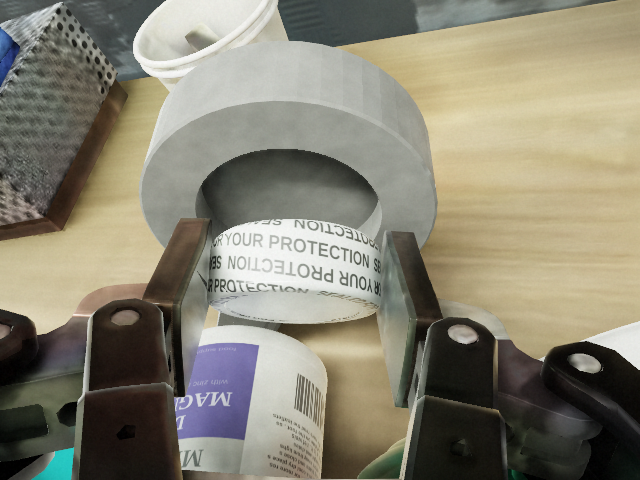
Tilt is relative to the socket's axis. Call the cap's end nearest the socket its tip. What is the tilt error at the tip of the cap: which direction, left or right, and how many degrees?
Left, 2°

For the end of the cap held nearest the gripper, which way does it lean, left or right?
right

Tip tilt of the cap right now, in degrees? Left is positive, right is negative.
+2°

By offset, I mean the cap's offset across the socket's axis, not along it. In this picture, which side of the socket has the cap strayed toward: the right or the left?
It has strayed toward the right.

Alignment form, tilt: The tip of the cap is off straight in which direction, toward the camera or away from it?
The tip is off straight by 21° toward the camera.

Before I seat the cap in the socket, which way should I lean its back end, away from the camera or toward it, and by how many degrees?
Toward the camera, by 21 degrees.
